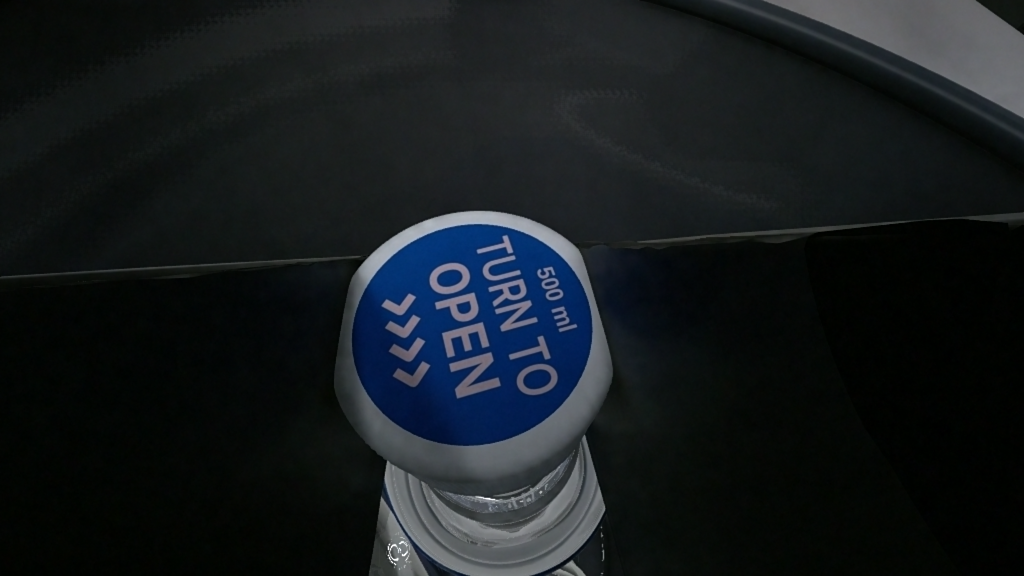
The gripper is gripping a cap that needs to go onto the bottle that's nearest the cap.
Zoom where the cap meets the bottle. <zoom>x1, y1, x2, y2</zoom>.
<zoom>300, 166, 710, 576</zoom>
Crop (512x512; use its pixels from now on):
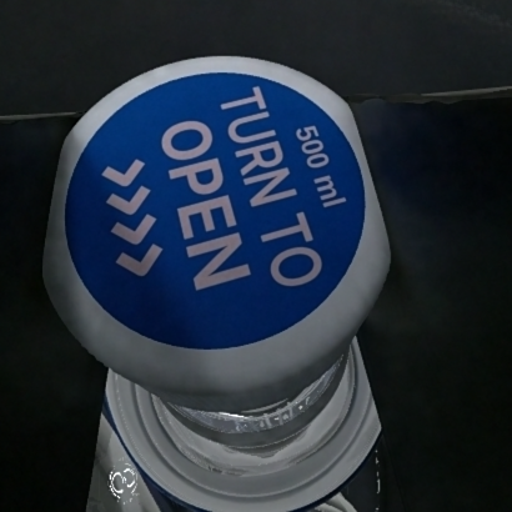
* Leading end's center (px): (229,254)
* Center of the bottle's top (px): (242,310)
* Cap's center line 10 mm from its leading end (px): (222,221)
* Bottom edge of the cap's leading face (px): (224,413)
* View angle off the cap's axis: 18 deg
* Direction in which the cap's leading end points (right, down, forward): [0.01, 0.48, 0.88]
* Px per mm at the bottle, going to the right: 8.1
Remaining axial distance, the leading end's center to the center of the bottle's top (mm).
Unclear from nearly end-on: roughly 5 to 16 mm. A side view would settle it.
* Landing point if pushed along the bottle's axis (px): (233,274)
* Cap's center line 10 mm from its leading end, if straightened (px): (223,227)
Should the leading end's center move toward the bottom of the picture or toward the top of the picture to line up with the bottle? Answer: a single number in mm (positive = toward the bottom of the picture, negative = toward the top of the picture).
+4.4
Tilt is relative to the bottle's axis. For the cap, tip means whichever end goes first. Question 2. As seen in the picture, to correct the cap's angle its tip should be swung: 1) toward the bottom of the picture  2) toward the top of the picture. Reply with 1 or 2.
2
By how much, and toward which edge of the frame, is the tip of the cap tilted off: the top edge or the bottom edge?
3° toward the bottom edge
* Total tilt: 4 deg
